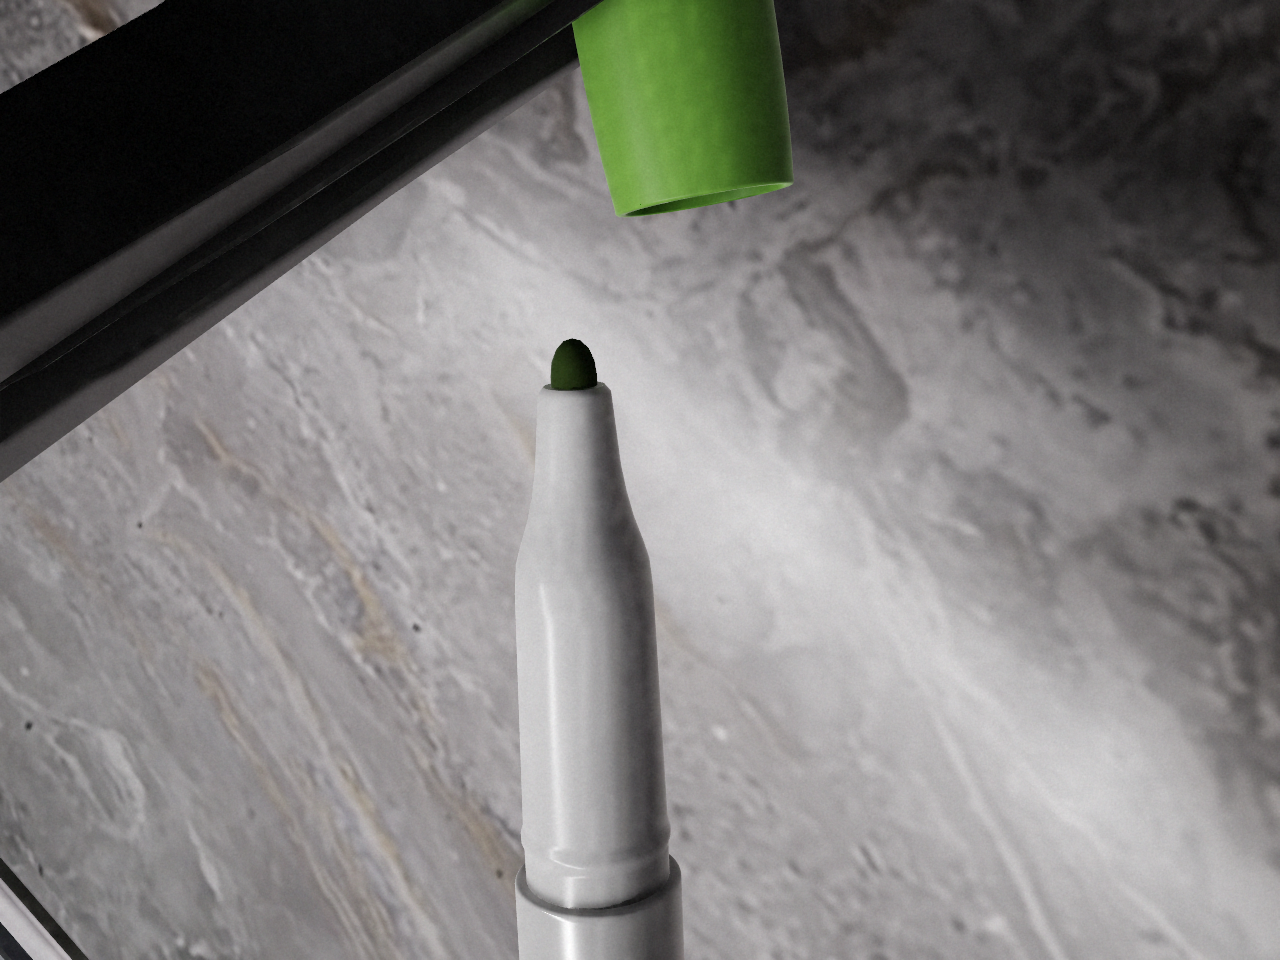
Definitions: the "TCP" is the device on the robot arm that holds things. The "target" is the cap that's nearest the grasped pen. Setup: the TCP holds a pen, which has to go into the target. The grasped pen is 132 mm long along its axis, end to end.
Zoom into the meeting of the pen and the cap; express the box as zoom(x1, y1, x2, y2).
zoom(160, 120, 910, 870)
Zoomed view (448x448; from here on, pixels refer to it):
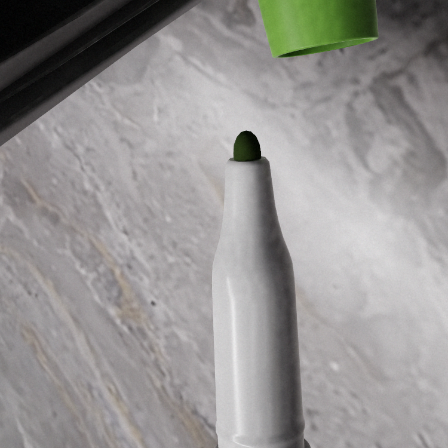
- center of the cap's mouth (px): (325, 47)
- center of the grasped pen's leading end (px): (246, 130)
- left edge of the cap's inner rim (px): (278, 56)
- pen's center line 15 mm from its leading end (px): (253, 285)
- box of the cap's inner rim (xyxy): [279, 38, 372, 57]
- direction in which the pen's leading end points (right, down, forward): [-0.04, -0.97, -0.22]
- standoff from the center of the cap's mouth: 6.6 mm
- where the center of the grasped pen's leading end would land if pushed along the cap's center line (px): (232, 59)
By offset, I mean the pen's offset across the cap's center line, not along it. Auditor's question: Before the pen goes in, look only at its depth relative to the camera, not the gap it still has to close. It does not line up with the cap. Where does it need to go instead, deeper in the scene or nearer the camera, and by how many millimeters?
Deeper in the scene, 8.1 mm
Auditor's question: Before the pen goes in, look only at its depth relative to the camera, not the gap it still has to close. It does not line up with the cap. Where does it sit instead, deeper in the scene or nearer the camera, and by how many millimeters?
Nearer the camera, 8.1 mm
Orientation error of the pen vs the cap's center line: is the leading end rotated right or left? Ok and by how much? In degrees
8° right
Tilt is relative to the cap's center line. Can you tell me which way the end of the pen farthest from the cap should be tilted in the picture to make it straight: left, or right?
Right
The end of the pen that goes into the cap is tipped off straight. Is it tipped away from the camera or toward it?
toward
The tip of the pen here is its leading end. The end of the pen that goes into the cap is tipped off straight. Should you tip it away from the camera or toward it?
away
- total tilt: 10°
